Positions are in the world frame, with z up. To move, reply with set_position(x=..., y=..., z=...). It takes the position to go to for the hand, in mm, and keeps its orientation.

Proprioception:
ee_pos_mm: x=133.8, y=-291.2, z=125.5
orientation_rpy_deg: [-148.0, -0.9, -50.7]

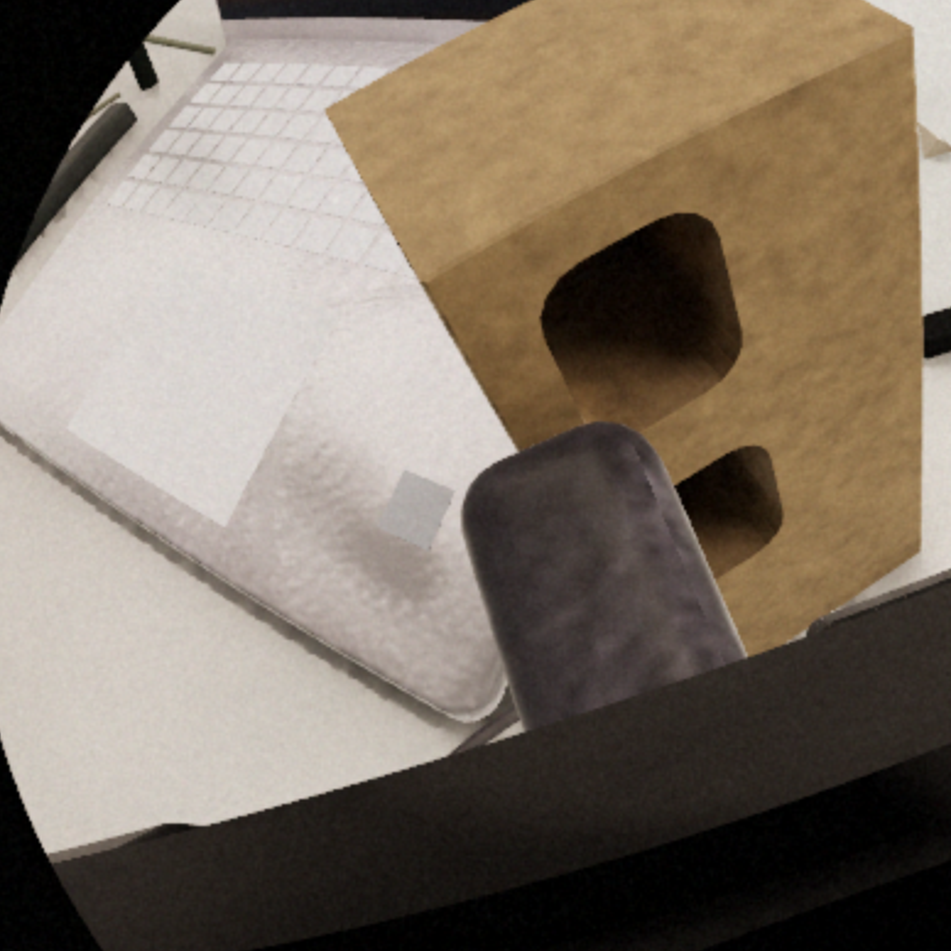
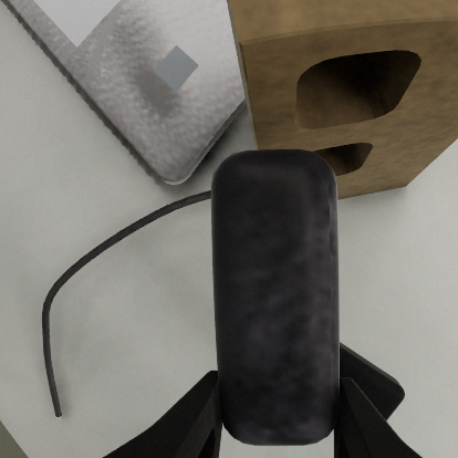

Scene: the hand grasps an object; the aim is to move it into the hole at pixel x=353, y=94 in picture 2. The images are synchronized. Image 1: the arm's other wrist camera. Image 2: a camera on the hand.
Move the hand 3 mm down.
set_position(x=133.8, y=-291.2, z=122.5)
